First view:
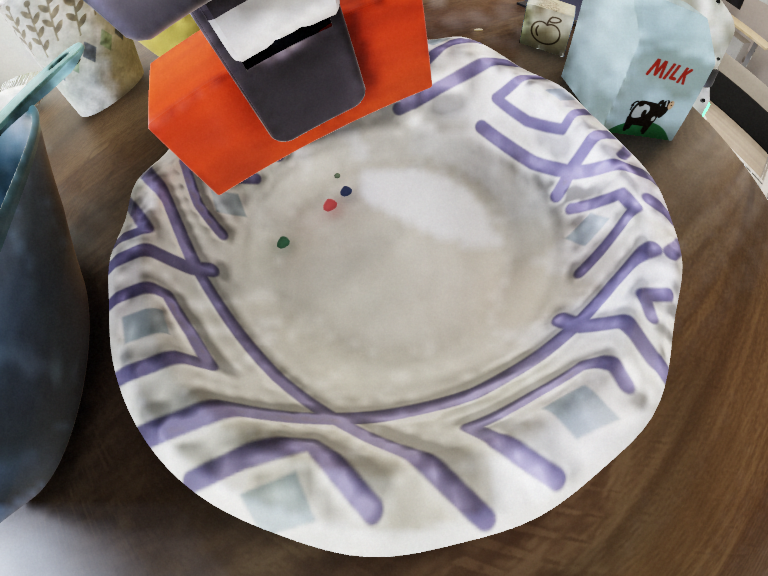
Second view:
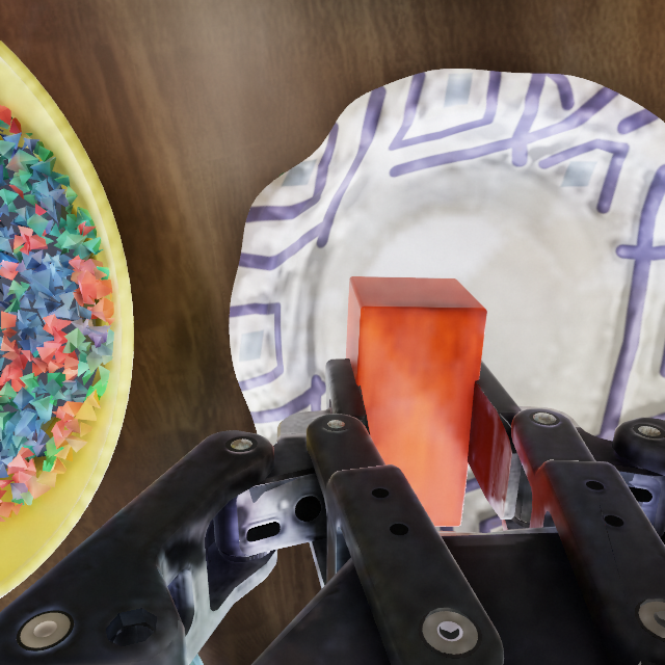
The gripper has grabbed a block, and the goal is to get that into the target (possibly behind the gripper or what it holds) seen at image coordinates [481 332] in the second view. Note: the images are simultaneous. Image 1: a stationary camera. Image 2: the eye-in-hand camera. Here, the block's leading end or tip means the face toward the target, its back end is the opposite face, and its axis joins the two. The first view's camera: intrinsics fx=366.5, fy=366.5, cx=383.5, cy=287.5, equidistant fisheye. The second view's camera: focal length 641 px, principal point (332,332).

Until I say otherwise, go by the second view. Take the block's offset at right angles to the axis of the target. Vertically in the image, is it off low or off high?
Low
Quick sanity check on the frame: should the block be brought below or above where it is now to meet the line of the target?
Above
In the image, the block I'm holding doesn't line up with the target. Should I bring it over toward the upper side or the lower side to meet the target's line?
upper
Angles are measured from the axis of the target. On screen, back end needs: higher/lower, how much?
Higher, 11°
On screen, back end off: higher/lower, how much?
Lower, 11°
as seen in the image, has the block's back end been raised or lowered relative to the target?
it's been lowered.
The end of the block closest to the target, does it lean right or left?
It leans left.
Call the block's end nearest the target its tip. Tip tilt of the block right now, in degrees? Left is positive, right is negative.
+5°
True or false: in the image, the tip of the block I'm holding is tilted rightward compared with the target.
False
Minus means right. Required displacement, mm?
-25.3 mm
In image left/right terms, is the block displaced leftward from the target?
Yes
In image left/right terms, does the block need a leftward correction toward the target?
No
